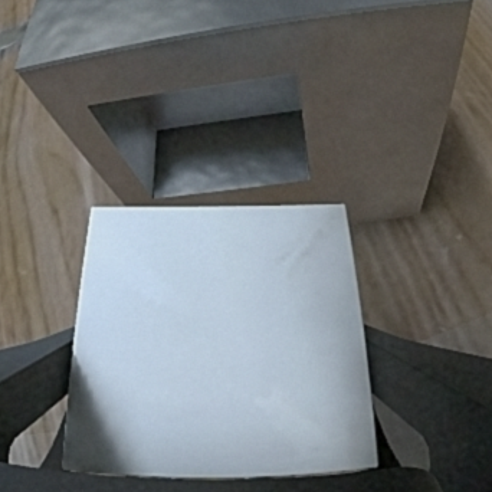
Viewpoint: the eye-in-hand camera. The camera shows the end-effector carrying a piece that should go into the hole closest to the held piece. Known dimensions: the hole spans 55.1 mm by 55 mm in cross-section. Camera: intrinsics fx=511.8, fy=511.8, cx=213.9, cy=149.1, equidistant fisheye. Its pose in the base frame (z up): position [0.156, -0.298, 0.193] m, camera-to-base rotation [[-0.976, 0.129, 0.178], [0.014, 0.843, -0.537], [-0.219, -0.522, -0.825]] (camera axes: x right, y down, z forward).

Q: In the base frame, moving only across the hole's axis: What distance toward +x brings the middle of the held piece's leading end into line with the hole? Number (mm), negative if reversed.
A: +3
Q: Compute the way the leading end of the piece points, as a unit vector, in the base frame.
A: [0.01, -0.99, -0.10]
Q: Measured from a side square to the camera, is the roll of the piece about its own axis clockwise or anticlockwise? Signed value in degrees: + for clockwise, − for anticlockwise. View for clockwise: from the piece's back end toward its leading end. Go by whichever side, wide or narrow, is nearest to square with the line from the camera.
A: -0.2
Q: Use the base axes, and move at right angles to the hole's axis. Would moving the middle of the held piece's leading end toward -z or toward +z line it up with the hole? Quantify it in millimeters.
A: 5 mm -z
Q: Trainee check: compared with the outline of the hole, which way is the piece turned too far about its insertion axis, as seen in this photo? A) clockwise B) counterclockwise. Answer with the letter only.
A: A
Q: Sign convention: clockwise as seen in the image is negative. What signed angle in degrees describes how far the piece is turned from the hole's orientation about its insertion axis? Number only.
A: -12.0
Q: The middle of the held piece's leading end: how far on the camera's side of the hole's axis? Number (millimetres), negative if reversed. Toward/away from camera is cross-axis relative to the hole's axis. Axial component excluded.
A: +6
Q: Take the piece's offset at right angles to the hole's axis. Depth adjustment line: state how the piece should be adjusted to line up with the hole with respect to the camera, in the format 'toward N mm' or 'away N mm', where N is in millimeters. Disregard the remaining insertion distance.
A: away 6 mm
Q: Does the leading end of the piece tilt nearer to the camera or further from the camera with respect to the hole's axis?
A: Further
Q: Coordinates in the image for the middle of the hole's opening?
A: [211, 146]
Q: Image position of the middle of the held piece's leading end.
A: [219, 261]
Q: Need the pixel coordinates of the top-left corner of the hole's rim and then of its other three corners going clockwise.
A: [86, 105], [296, 72], [311, 179], [152, 198]
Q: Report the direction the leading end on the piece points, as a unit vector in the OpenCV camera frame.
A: [0.00, -0.79, 0.62]
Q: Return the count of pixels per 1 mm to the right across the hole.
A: 3.4
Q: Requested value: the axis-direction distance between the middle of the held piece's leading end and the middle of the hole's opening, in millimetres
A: 38
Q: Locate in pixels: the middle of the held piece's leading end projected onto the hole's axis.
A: [213, 269]
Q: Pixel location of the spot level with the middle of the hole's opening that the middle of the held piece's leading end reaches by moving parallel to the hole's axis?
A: [216, 135]
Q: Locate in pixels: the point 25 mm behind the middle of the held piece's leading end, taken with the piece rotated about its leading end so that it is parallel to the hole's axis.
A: [220, 361]
